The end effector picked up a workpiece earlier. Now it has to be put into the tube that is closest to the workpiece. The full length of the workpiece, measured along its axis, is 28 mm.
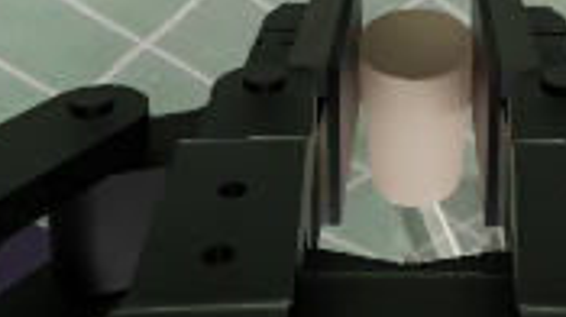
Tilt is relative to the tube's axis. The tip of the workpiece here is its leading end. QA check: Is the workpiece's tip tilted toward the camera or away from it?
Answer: The tip is tilted 7° toward the camera.
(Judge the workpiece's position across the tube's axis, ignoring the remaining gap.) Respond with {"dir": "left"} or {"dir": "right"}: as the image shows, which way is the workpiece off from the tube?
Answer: {"dir": "left"}
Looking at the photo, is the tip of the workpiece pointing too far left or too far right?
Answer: It's pointing too far left.
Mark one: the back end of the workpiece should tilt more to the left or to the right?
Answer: left
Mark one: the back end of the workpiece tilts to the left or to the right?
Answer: right
